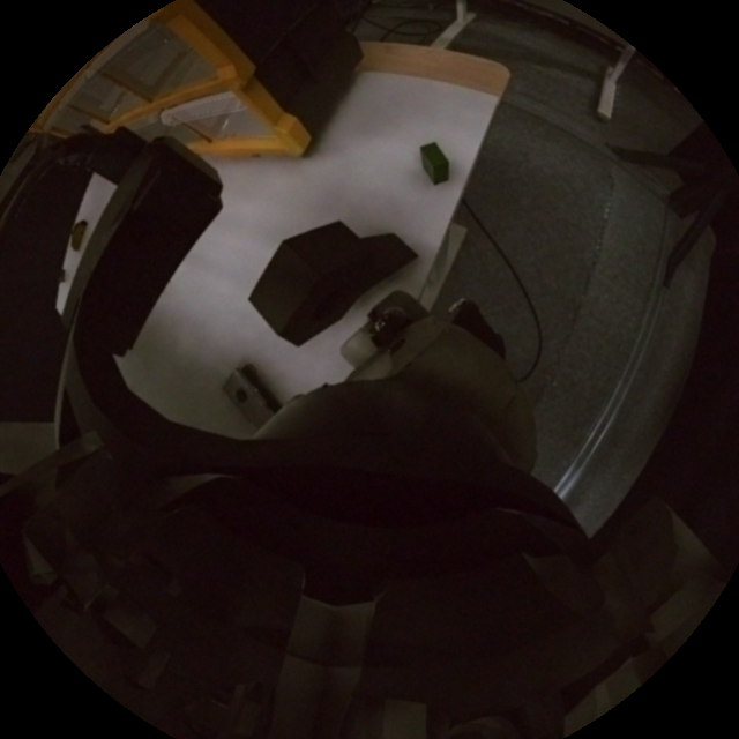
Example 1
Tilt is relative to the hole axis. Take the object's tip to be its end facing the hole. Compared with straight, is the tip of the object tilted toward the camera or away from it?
The tip is tilted 12.7° toward the camera.

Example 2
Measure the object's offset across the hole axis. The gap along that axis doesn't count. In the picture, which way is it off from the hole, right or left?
left
